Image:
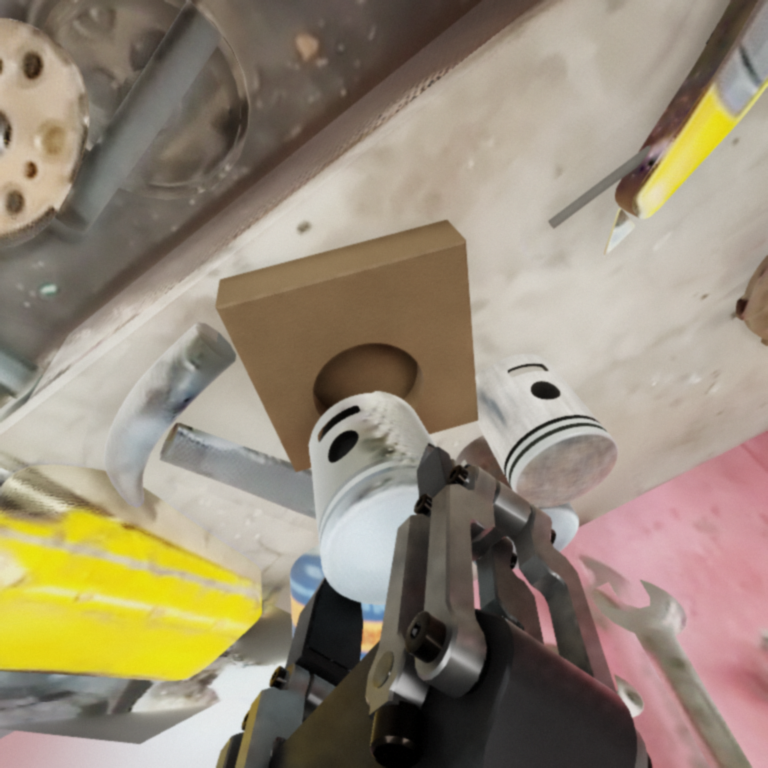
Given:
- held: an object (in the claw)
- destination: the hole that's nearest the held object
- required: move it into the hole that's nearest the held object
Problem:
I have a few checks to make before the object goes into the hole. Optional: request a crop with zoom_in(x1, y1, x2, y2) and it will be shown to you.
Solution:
zoom_in(190, 250, 500, 560)
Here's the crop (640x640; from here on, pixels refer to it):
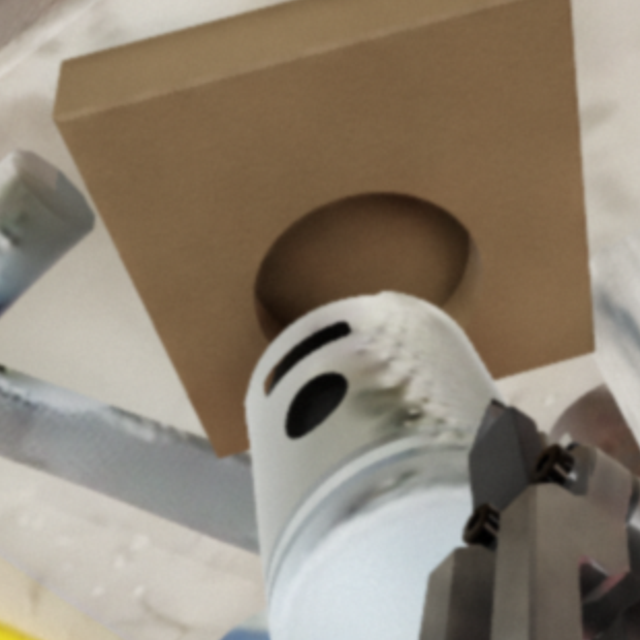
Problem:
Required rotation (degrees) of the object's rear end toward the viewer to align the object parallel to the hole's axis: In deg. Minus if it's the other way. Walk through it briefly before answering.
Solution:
If it were straight, the object would be seen about 46° from end-on
It's seen about 35° from end-on
Its rear end leans 46 - 35 = 11° toward the viewer, so its leading end points away from the viewer
So: -11
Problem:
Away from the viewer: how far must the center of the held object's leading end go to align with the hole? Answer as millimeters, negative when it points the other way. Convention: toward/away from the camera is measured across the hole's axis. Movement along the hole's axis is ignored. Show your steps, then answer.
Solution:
Leading end at (366, 398), hole at (371, 293)
Gap along the axis ≈ 22.1 mm
Pushed straight in, it lands at (351, 336)
Its miss has a component of 36.3 px away from the viewer
Scale that way ≈ 3.03 px/mm
Offset = 36.3 / 3.03 = 12.0 mm
So: -12.0
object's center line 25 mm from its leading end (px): (388, 463)
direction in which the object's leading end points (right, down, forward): [-0.21, -0.44, 0.87]
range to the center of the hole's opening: 23.1 cm
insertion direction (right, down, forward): [-0.20, -0.61, 0.77]
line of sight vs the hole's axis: 40°
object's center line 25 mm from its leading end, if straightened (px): (386, 481)
